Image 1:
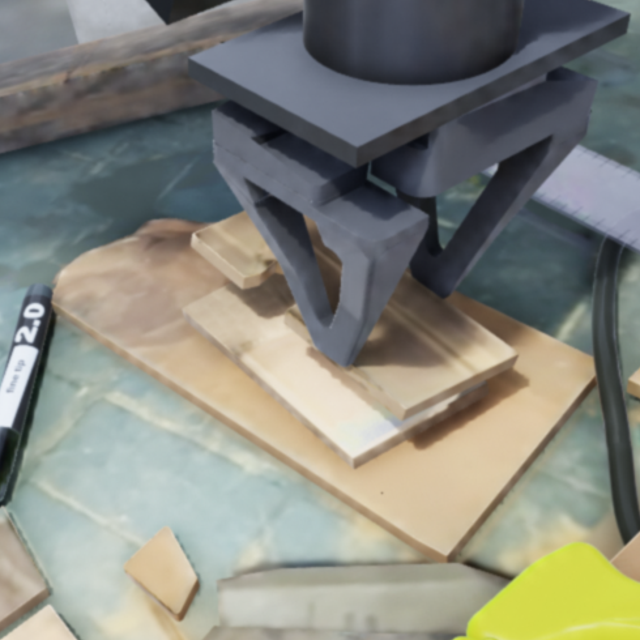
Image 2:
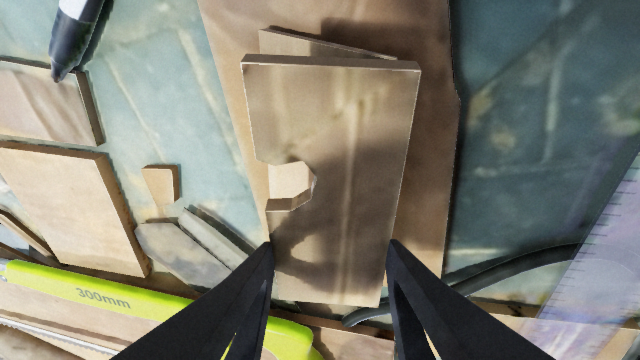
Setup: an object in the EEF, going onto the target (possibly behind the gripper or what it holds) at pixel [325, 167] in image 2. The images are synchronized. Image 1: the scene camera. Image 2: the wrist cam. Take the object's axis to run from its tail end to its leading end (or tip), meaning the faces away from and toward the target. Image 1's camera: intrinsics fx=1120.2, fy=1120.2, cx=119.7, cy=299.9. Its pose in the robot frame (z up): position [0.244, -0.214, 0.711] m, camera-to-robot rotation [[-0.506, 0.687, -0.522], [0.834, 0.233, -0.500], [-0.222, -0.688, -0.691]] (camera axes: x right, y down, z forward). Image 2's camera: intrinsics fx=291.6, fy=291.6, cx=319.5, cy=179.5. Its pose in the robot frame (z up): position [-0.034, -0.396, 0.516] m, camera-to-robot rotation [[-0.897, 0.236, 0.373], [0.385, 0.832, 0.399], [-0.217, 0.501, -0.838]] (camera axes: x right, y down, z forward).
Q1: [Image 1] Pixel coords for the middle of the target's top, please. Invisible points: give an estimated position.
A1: (323, 342)

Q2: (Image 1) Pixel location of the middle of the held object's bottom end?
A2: (342, 302)

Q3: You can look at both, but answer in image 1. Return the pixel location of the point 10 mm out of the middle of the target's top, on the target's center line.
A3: (320, 323)

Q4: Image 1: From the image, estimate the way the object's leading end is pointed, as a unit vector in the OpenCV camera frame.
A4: [0.03, 0.73, 0.68]

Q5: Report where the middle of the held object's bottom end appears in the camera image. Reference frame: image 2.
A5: (329, 208)

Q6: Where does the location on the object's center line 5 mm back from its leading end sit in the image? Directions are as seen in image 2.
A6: (329, 217)

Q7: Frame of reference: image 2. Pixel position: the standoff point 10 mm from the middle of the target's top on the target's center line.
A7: (320, 179)

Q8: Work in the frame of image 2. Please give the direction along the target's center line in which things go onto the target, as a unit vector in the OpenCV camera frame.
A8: [0.22, -0.50, 0.84]

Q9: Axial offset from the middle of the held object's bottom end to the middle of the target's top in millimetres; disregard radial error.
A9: 20.3 mm

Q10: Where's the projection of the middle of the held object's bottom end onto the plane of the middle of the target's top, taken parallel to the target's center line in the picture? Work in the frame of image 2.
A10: (338, 181)

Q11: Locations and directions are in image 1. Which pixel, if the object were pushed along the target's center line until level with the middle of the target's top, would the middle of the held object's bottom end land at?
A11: (347, 341)

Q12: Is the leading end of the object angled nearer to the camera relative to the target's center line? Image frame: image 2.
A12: yes

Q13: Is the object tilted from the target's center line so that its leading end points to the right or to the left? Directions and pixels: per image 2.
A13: left

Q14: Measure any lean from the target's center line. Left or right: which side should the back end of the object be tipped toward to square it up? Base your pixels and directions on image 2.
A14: Left

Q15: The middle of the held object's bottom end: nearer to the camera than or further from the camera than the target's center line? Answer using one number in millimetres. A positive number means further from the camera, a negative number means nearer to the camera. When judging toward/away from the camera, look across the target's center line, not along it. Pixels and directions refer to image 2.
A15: +4.0

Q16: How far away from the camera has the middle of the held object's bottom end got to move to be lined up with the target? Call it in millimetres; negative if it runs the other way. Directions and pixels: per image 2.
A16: -4.0

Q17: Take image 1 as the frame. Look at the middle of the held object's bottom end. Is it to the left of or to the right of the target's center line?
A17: right
